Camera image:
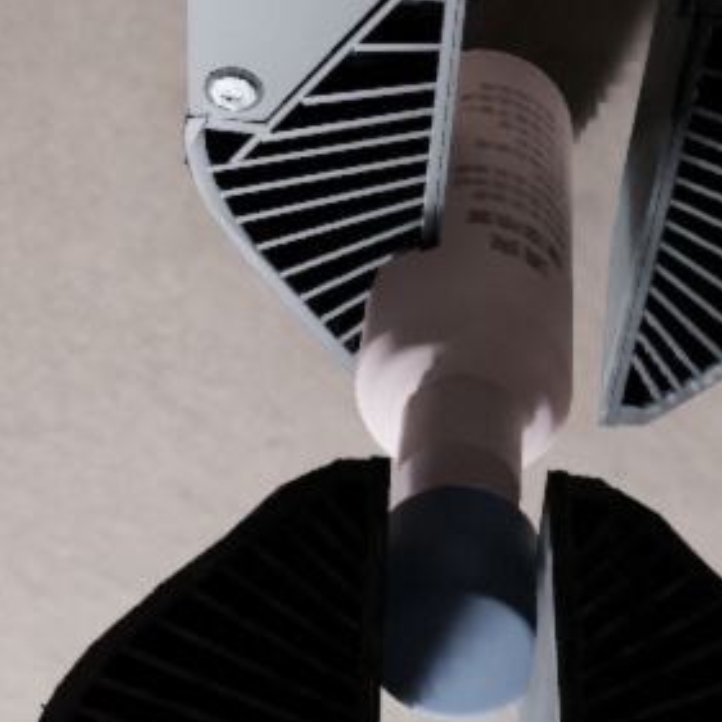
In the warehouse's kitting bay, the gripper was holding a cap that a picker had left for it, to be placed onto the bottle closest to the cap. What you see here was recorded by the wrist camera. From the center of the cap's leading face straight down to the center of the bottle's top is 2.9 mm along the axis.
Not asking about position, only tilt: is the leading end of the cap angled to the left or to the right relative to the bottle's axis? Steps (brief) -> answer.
Leading end at (456, 548)
10 mm back along its center line: (455, 618)
If it were straight, that would be at (451, 619)
The difference has a component of 3.9 px to the right
At about 11.67 px/mm, that's 3.9 / 11.67 = 0.3 mm
Its rear end leans asin(0.3 / 10) = 2° that way, so its leading end points to the left
So: Left
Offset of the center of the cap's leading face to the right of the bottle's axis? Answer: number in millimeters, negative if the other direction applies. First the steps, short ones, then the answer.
Leading end at (456, 548), bottle at (456, 494)
Gap along the axis ≈ 2.9 mm
Pushed straight on, it lands at (457, 529)
Its miss has a component of 3.0 px to the right
Scale that way ≈ 11.12 px/mm
Offset = 3.0 / 11.12 = 0.3 mm
So: 0.3
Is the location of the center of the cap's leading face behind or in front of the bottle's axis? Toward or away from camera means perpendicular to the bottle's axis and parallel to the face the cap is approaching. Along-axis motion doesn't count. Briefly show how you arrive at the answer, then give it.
Leading end at (456, 548), bottle at (456, 494)
Gap along the axis ≈ 2.9 mm
Pushed straight on, it lands at (457, 529)
Its miss has a component of 34.2 px away from the viewer
Scale that way ≈ 8.96 px/mm
Offset = 34.2 / 8.96 = 3.8 mm
So: Behind
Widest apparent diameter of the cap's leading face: 169 px
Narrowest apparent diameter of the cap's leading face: 136 px
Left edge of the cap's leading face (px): (371, 544)
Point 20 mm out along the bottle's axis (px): (447, 636)
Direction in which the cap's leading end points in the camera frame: [0.05, -0.54, 0.84]
